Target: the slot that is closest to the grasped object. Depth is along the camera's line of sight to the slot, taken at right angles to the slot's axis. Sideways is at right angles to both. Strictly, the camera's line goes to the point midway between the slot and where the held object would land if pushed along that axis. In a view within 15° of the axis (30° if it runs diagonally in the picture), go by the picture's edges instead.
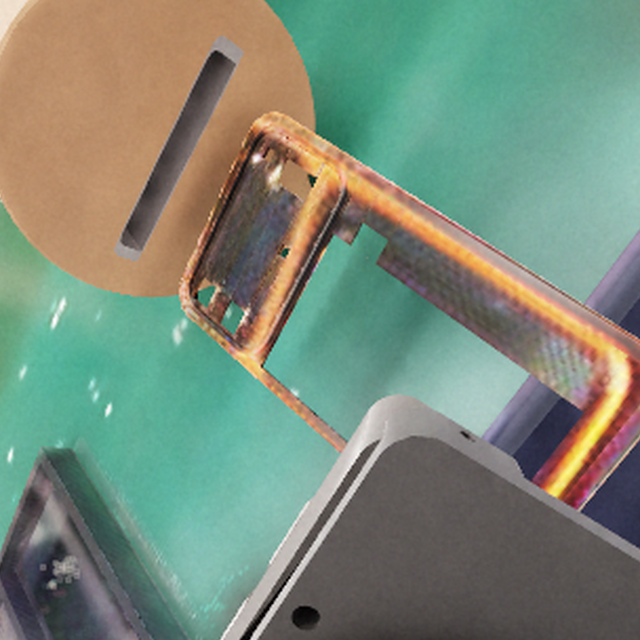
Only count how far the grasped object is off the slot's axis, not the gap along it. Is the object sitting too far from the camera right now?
Yes

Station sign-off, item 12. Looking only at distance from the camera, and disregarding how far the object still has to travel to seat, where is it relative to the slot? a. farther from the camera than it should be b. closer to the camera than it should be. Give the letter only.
a

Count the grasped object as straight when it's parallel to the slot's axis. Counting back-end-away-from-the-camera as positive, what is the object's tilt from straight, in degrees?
6 degrees

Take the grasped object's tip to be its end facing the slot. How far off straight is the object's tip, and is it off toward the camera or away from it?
6°, toward the camera

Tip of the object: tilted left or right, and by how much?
Left by 10°

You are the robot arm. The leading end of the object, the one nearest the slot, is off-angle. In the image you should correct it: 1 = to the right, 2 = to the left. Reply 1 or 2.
1

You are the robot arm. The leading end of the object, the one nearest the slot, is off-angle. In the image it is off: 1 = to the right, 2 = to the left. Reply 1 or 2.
2
